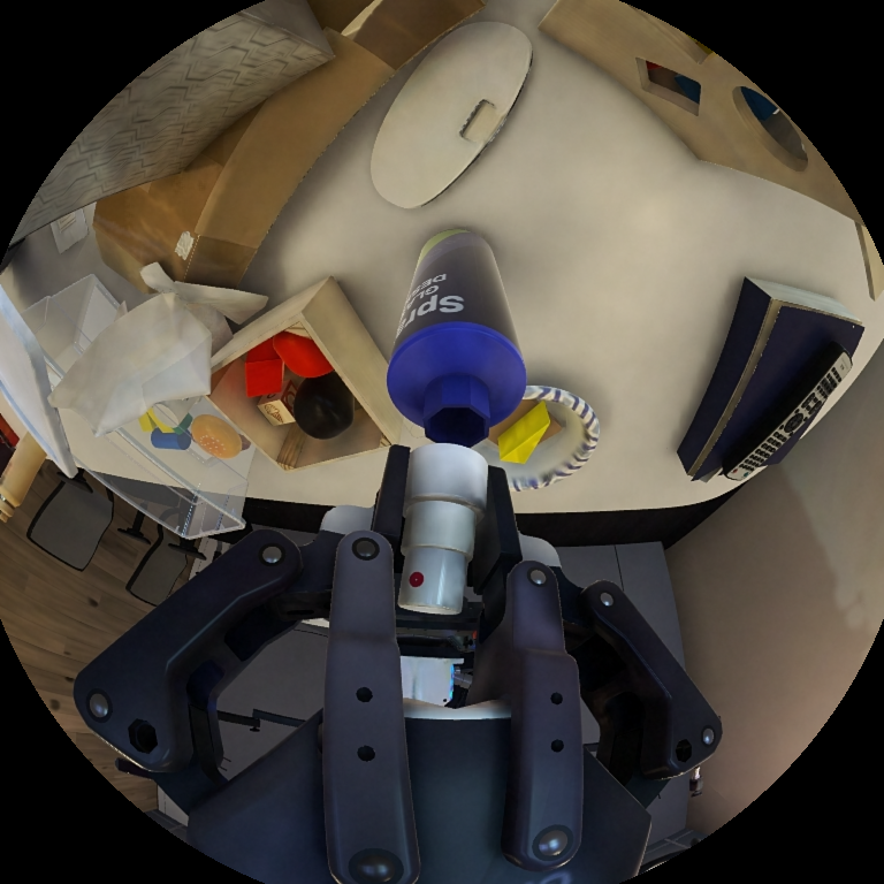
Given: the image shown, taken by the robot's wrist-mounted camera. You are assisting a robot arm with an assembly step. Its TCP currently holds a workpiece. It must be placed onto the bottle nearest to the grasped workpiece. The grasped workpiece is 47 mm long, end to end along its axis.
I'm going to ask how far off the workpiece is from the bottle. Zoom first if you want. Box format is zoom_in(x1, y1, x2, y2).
zoom_in(320, 270, 680, 630)
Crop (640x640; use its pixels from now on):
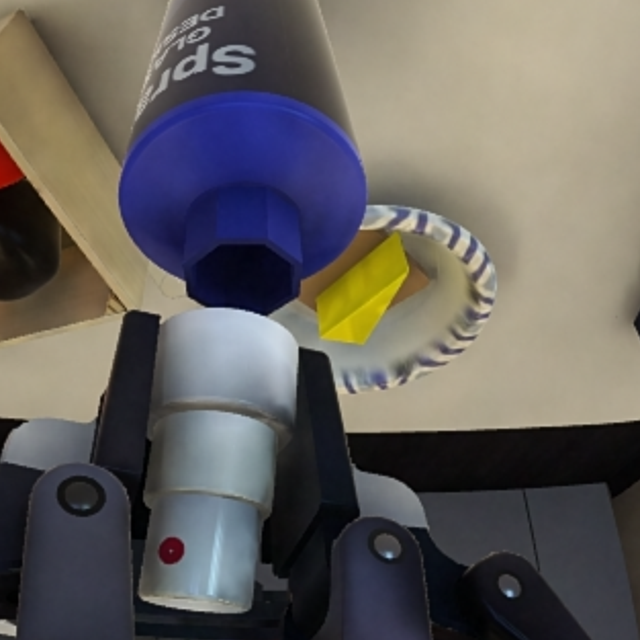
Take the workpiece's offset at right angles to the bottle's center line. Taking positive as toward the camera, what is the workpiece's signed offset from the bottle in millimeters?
-11 mm
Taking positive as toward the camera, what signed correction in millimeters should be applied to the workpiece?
+11 mm
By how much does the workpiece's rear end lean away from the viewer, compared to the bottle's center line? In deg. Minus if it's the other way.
+5
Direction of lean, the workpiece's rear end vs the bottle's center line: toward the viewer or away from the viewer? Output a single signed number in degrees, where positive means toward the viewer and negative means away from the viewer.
-5
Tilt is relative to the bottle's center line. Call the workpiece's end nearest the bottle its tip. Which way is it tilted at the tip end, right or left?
right
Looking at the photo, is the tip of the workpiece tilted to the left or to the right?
To the right.
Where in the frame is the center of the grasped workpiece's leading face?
[225, 348]
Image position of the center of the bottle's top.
[243, 281]
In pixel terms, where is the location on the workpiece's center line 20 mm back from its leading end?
[214, 449]
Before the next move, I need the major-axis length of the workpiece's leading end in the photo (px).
147
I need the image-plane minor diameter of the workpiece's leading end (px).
77
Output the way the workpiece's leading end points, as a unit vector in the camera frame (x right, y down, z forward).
[0.10, -0.81, 0.58]
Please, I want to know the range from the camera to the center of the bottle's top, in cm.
10.4 cm
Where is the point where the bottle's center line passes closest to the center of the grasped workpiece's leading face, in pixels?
[243, 310]
